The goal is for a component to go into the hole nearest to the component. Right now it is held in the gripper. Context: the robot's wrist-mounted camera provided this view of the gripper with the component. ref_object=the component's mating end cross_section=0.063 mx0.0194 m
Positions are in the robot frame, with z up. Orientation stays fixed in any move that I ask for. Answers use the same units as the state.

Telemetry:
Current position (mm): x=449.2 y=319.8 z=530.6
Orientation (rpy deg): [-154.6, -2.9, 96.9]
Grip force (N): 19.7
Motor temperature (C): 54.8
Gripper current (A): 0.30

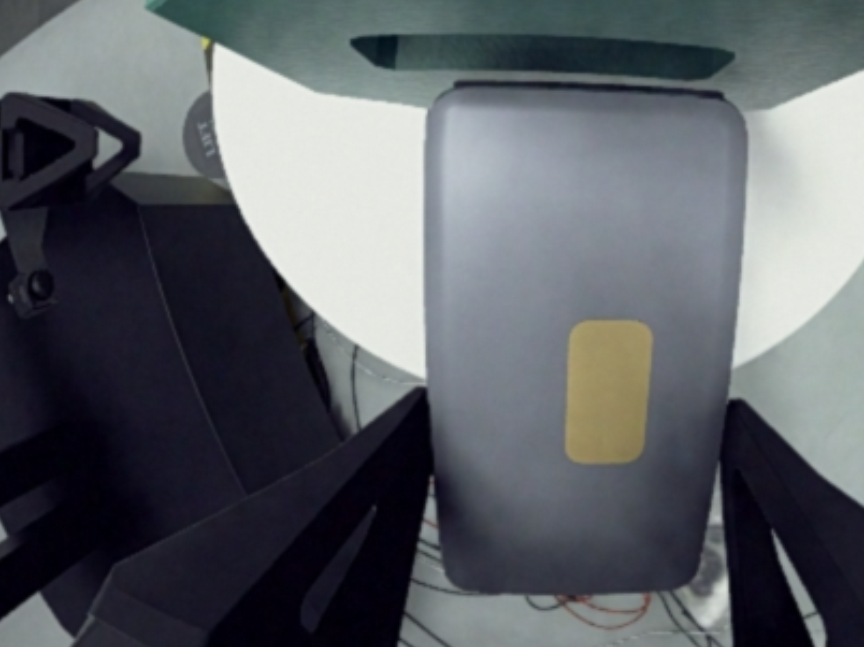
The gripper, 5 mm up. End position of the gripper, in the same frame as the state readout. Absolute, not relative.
x=449.2 y=319.8 z=535.6
